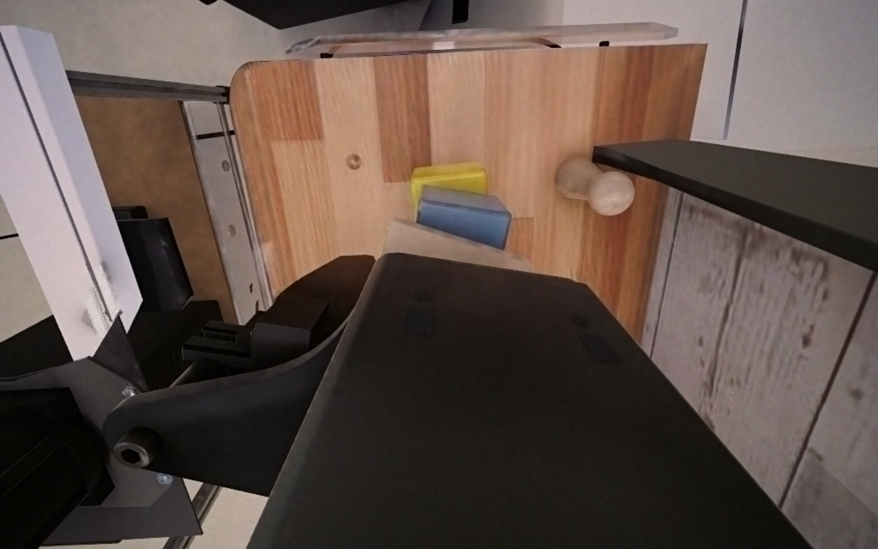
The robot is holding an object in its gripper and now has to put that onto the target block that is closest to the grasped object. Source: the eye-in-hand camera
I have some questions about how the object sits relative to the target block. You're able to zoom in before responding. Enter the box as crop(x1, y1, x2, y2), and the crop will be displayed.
crop(250, 150, 580, 480)
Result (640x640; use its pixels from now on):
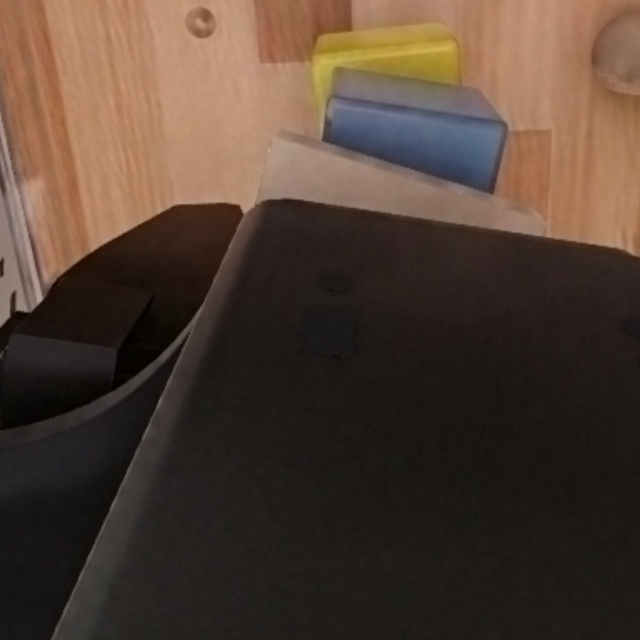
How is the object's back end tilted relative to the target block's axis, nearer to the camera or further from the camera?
Nearer
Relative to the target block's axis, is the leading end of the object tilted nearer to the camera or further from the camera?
Further
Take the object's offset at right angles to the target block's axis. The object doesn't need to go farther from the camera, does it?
Yes, it does.
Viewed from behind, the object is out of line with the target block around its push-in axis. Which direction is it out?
Clockwise
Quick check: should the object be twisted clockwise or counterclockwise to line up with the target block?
counterclockwise
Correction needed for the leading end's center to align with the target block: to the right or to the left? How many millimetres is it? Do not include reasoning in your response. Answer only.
Right, 3 mm
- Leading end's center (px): [370, 293]
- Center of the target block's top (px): [388, 282]
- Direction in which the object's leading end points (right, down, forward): [-0.03, -0.26, 0.96]
